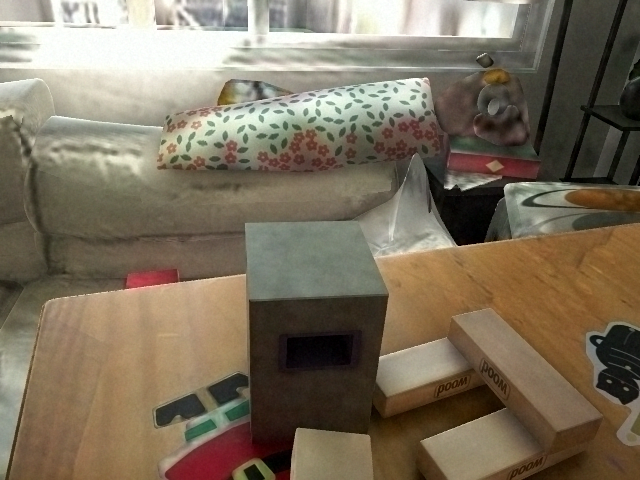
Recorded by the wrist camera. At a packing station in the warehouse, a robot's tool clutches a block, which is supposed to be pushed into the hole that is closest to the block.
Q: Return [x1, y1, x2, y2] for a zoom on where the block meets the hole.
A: [210, 240, 450, 480]
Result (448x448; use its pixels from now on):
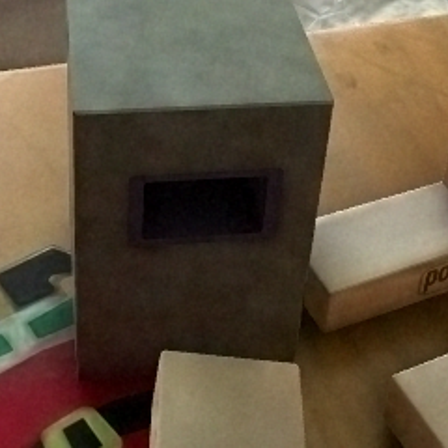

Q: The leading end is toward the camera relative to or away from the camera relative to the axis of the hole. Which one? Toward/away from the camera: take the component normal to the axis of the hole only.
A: Away

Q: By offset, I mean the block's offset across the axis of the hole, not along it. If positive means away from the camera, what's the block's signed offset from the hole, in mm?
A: +5.1 mm

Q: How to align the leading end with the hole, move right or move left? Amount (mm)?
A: Right, 2.9 mm

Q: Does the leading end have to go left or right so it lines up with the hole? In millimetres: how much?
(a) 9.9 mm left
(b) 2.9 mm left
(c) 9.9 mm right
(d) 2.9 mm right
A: d

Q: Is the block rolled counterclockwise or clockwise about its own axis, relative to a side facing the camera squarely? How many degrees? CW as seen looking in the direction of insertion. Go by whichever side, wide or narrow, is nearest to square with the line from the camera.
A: Clockwise, 9°

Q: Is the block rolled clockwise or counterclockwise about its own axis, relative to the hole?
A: Clockwise

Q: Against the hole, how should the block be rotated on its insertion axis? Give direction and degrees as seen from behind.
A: Anticlockwise 5°

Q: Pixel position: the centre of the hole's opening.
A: (204,208)

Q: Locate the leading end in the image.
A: (224,381)

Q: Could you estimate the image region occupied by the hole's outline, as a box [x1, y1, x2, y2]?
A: [142, 175, 268, 240]

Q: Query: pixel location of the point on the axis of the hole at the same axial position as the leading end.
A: (236,359)

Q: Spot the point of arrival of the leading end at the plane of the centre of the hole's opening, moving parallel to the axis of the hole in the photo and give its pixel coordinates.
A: (195,228)
